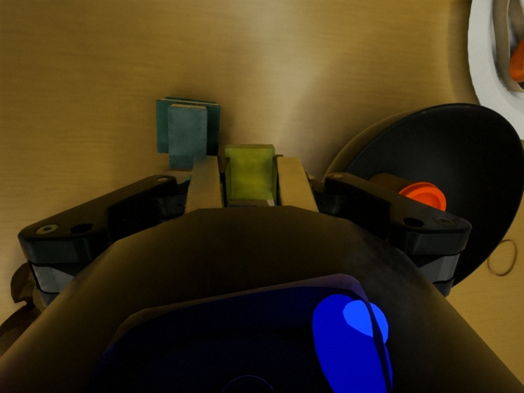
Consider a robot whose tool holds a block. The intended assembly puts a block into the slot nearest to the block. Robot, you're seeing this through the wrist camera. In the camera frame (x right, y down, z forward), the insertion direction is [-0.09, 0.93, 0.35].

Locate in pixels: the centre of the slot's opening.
(233, 209)
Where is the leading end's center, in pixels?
(250, 197)
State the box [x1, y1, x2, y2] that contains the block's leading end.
[227, 193, 273, 201]
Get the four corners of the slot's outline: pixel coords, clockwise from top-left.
(205, 204), (257, 205), (261, 215), (205, 215)
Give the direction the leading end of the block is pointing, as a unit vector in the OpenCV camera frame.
[0.00, 0.93, 0.36]
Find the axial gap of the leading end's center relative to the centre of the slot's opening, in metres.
0.0047
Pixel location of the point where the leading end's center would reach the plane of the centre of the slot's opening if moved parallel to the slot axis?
(249, 204)
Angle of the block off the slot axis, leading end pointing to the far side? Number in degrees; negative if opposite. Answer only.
0.1
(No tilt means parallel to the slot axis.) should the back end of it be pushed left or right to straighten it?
right
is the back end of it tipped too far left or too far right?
left
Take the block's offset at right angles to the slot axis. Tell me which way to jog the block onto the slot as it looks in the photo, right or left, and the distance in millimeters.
Left, 10.1 millimeters
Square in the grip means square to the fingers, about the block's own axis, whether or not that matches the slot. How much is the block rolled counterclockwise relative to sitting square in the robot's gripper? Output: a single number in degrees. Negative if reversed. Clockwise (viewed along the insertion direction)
0.3
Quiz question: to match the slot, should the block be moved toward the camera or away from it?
Toward it
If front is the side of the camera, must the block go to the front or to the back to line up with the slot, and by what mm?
To the front, 10.2 mm.
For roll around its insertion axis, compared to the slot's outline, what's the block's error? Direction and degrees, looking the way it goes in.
Clockwise 7.5°
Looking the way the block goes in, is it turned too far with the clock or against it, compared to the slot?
With it
